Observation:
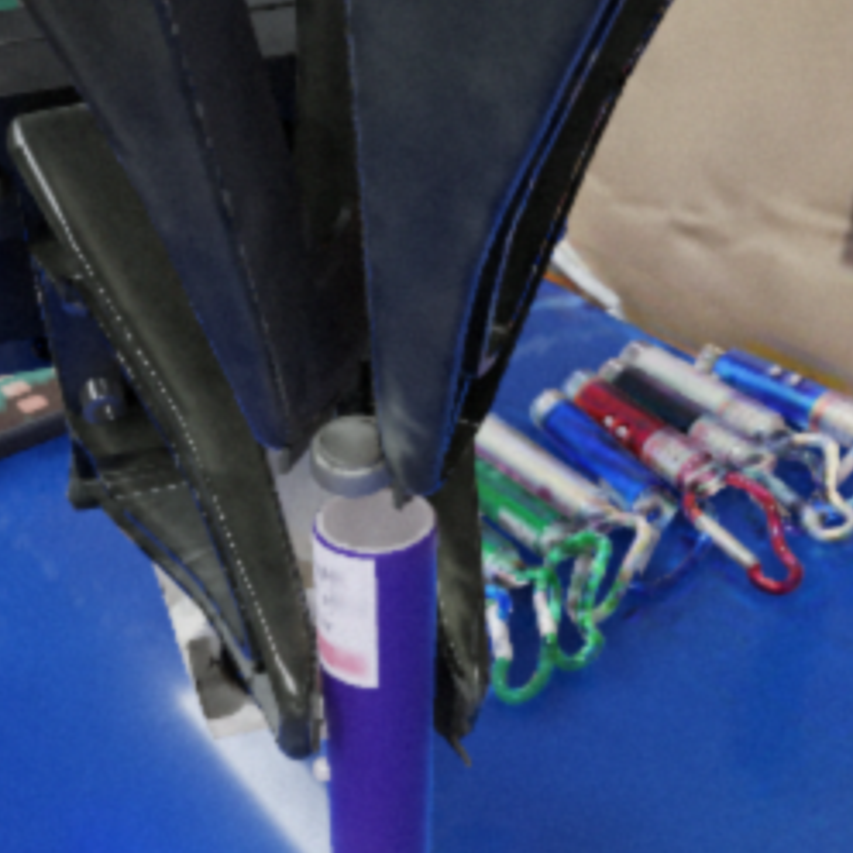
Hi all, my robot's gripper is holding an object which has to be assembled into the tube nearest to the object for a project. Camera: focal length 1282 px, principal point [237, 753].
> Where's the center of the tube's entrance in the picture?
[374, 519]
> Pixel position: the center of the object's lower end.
[354, 467]
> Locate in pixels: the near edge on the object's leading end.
[355, 500]
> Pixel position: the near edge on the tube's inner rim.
[376, 550]
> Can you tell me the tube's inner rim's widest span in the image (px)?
106 px
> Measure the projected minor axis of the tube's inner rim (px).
59 px
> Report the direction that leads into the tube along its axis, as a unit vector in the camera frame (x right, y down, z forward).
[0.11, 0.72, 0.69]
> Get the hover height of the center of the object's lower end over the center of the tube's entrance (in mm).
6.5 mm
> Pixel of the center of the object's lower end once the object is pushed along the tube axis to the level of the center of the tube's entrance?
[357, 522]
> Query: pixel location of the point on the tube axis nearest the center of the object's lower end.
[372, 464]
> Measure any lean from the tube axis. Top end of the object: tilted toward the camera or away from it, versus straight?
Toward
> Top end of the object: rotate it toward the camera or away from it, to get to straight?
Away
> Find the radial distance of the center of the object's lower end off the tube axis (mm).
1.8 mm
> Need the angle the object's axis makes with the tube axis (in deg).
14°
